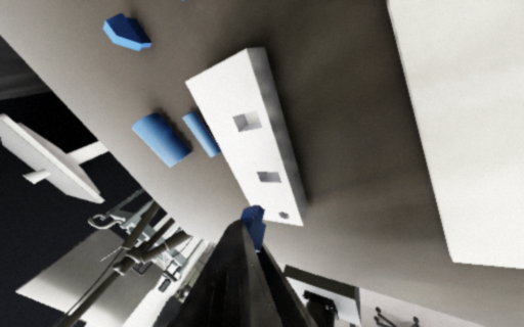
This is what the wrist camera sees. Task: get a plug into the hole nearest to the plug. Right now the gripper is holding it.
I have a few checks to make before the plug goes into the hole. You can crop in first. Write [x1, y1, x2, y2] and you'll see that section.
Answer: [200, 140, 310, 250]
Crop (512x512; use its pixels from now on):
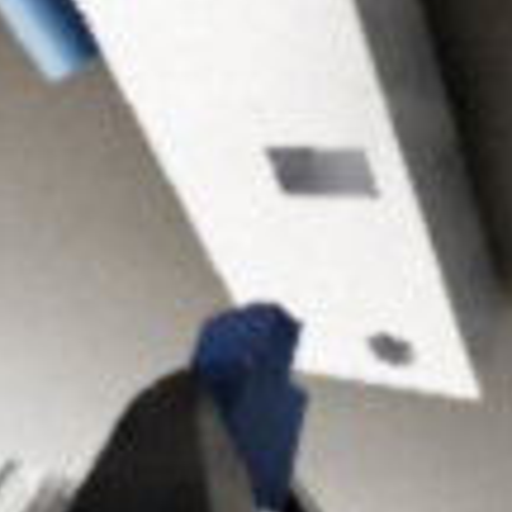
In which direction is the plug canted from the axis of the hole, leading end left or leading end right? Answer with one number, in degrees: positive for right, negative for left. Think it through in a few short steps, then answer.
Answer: Leading end at (248, 323)
10 mm back along its center line: (230, 383)
If it were straight, that would be at (218, 377)
The difference has a component of 13.6 px right
At about 6.95 px/mm, that's 13.6 / 6.95 = 2.0 mm
Its rear end leans asin(2.0 / 10) = 12° that way, so its leading end points left
Answer: -12
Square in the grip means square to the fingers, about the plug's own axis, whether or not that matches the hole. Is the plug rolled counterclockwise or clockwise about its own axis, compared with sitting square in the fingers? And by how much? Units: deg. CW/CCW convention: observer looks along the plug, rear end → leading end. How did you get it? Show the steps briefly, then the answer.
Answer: Across its leading end, its midline runs from (231, 309) to (266, 336)
Square in the fingers, that would run from (233, 308) to (263, 337)
So it's rolled about 7° counterclockwise
Answer: 7° counterclockwise
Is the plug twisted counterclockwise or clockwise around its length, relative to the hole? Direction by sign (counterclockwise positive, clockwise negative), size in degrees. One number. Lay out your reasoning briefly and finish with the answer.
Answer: Across its leading end, its midline runs from (231, 309) to (266, 336)
Matched to the hole, that would run from (238, 308) to (258, 337)
So it's rolled about 21° counterclockwise
Answer: 21
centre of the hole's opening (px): (321, 172)
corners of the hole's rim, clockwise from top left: (262, 147), (362, 144), (382, 198), (284, 196)
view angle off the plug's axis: 60°
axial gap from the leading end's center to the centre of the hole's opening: 35.5 mm
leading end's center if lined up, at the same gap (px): (237, 317)
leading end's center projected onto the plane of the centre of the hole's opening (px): (330, 176)
